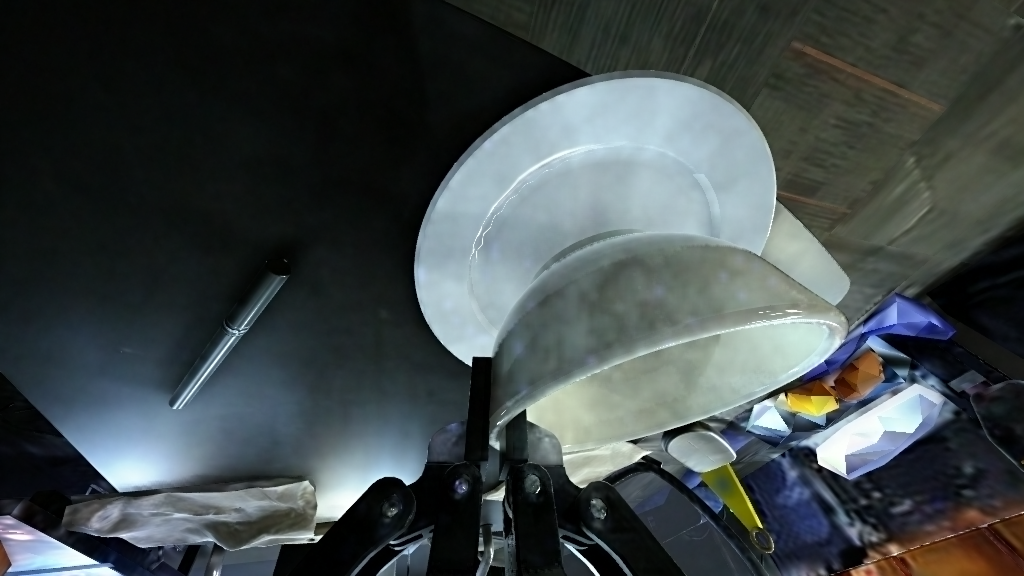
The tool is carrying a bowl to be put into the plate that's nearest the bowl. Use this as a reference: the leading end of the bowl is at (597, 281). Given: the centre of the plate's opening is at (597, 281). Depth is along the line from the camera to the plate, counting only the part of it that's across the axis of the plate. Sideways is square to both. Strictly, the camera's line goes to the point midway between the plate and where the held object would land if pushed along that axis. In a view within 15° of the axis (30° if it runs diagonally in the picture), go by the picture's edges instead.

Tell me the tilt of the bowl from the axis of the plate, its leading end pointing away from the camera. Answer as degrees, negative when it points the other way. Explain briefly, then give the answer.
If it were straight, the bowl would be seen about 45° from end-on
It's seen about 58° from end-on
Its back end leans 58 - 45 = 13° farther from the camera, so its leading end points closer to the camera
So: -13
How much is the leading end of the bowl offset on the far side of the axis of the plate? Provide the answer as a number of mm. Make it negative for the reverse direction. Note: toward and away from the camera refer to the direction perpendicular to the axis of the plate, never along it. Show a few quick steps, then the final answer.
Leading end at (597, 281), plate at (597, 281)
Gap along the axis ≈ 10.1 mm
Pushed straight in, it lands at (591, 269)
Its miss has a component of 13.2 px closer to the camera
Scale that way ≈ 1.38 px/mm
Offset = 13.2 / 1.38 = 9.6 mm
So: -9.6
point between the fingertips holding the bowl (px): (495, 369)
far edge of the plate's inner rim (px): (642, 361)
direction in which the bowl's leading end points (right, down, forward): [-0.19, -0.79, 0.58]
